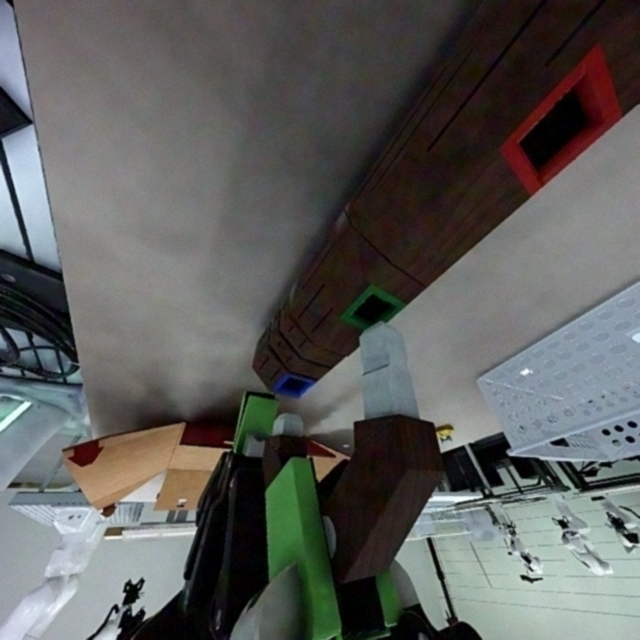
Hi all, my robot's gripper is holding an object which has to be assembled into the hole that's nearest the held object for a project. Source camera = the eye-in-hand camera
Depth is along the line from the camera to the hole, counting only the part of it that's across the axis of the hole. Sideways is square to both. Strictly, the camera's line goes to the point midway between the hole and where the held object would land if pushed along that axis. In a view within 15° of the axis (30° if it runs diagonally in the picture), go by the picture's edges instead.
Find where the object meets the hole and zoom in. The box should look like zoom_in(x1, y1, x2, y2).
zoom_in(260, 270, 490, 500)
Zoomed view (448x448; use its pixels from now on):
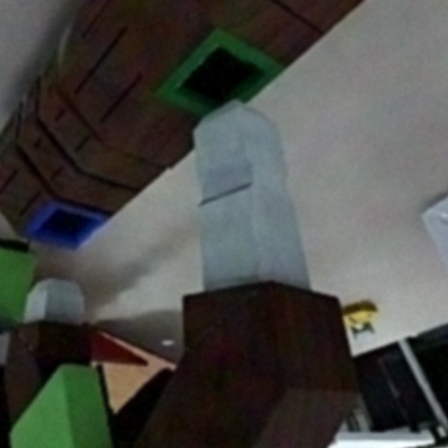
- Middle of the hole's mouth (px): (219, 81)
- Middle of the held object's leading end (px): (233, 114)
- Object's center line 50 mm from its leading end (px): (273, 423)
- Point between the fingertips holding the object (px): (100, 402)
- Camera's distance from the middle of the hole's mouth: 9.6 cm
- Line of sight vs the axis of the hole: 45°
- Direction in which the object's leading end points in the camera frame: [0.05, -0.82, 0.57]
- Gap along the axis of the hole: 10.4 mm
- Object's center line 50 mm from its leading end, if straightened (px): (349, 417)
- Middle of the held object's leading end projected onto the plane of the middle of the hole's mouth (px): (220, 81)

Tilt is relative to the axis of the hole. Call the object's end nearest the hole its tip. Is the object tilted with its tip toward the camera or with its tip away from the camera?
It's tilted 8° with its tip toward the camera.

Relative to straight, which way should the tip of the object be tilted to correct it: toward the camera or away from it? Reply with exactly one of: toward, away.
away

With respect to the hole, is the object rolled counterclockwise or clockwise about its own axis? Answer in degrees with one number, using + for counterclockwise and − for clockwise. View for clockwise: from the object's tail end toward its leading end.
-1

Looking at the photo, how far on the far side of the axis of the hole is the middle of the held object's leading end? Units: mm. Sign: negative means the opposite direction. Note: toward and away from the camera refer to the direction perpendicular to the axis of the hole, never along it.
0.0

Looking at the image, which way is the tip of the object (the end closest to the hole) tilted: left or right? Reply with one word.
right

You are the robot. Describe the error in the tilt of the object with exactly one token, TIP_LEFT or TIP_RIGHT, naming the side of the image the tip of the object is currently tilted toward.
TIP_RIGHT
